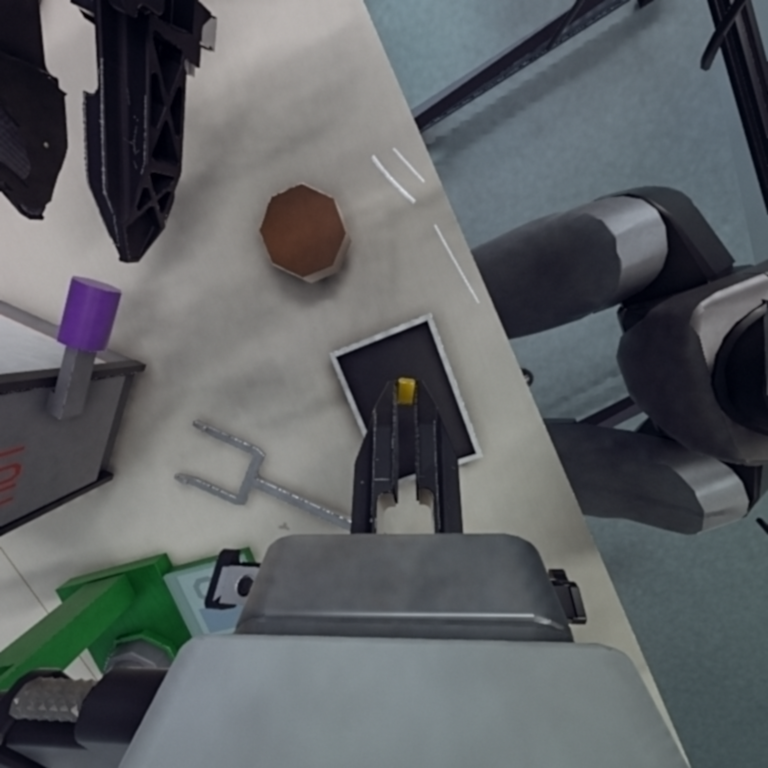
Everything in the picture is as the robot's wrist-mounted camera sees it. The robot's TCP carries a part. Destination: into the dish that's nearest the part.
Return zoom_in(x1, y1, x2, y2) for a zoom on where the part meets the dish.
zoom_in(190, 180, 580, 570)
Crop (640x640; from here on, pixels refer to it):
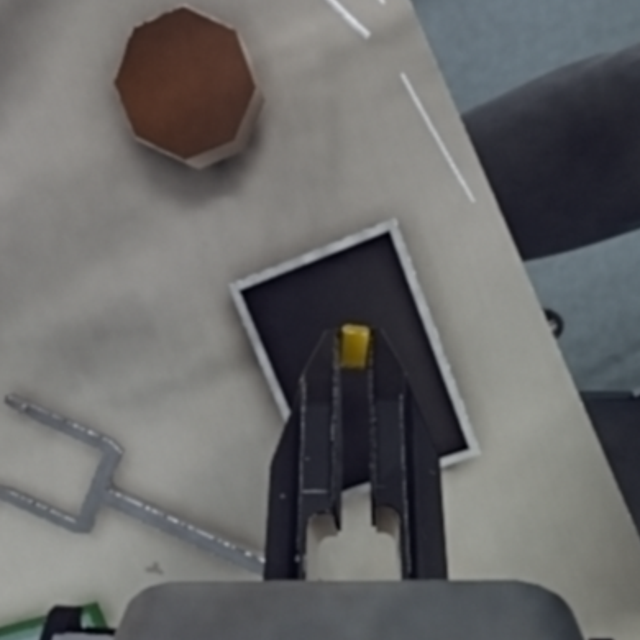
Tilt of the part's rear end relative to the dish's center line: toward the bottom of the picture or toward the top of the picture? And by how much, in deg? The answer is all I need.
down, 1 degree
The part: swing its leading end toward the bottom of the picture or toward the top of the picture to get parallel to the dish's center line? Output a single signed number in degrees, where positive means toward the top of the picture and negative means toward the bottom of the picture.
-1
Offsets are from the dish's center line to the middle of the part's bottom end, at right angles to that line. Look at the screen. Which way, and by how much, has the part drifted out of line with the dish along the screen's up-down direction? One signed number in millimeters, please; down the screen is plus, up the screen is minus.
-16.2 mm
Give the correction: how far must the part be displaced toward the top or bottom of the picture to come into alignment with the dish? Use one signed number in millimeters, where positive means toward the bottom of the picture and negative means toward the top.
+16.2 mm
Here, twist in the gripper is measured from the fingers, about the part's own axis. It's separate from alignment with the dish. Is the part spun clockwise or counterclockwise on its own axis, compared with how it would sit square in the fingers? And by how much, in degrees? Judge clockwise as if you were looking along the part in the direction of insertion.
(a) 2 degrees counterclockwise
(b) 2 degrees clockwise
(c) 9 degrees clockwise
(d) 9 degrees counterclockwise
c
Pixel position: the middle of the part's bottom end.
[354, 343]
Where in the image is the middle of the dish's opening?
[355, 370]
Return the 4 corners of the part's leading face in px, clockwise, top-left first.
[343, 324], [370, 327], [365, 363], [339, 359]
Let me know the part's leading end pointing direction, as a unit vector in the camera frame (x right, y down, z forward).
[0.08, -0.19, 0.98]
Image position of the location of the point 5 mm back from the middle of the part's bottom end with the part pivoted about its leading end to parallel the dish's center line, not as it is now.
[354, 347]
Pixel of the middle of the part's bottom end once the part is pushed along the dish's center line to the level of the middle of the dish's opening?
[354, 327]
